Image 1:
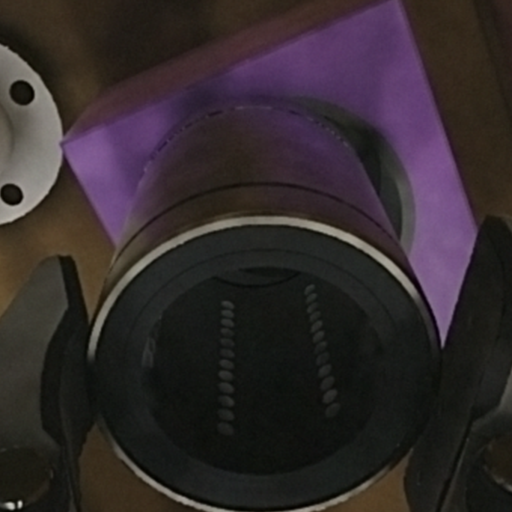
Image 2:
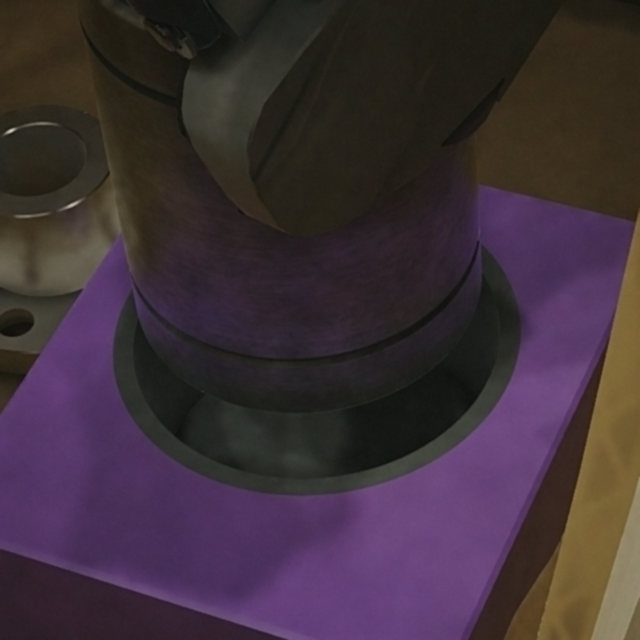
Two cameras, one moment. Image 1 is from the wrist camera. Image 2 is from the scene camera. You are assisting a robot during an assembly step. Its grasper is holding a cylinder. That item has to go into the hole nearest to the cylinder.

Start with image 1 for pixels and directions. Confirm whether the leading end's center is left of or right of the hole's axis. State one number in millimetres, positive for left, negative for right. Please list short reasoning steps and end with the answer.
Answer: Leading end at [253, 210], hole at [283, 228]
Gap along the axis ≈ 2.2 mm
Pushed straight in, it lands at [253, 207]
Its miss has a component of 28.3 px left
Scale that way ≈ 4.45 px/mm
Offset = 28.3 / 4.45 = 6.4 mm
Answer: +6.4

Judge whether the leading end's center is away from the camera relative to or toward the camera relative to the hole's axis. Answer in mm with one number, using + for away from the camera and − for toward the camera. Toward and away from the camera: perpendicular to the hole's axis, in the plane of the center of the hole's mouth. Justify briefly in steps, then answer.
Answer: Image 1: leading end at [253, 210], hole at [283, 228]
Image 2: leading end at [308, 282], hole at [315, 334]
Let g be the gap along the axis, d the offset away from image 1's camera, and s the offset to the right in image 1
s ≈ -6.4 mm
In image 1 it looks -4.6 mm out along the axis: 0.37 g + 0.93 d + 0.04 s = -4.6
In image 2 it looks 7.7 mm out along the axis: 0.67 g - 0.49 d - 0.55 s = 7.7
Solving: g = 2.2 mm, d = -5.5 mm
Answer: -5.5

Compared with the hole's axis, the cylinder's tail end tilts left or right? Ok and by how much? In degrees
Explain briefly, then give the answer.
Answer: Leading end at [253, 210]
50 mm back along its center line: [259, 315]
If it were straight, that would be at [255, 315]
The difference has a component of 4.1 px right
At about 6.07 px/mm, that's 4.1 / 6.07 = 0.7 mm
Its tail end leans asin(0.7 / 50) = 1° that way, so its leading end points left
Answer: Right, 1°
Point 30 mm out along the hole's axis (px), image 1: [289, 285]
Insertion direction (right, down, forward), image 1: [0.00, -0.44, 0.90]
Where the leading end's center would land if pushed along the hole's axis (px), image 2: [309, 292]
